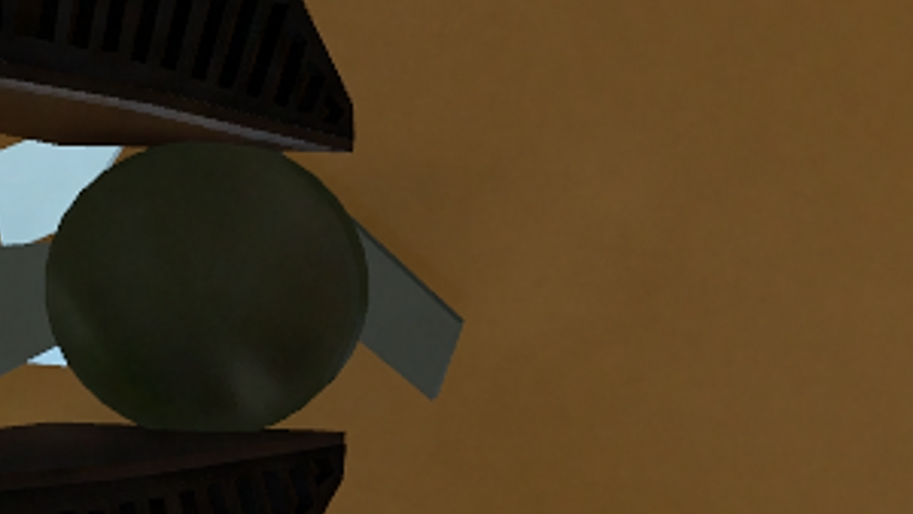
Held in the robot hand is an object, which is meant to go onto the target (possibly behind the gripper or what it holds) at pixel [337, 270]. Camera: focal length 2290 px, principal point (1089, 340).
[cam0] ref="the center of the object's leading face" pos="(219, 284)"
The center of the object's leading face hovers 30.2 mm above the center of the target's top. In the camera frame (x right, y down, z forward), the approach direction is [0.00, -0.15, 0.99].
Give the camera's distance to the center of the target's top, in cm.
24.7 cm

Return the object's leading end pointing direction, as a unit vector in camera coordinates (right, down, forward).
[-0.16, -0.13, 0.98]

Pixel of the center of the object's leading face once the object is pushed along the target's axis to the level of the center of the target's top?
(329, 246)

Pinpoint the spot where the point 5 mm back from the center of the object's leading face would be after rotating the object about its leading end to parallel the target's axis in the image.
(197, 291)

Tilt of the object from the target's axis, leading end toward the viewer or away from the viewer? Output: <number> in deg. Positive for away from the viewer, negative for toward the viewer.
+9

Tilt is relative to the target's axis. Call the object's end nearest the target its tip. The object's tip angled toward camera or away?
away
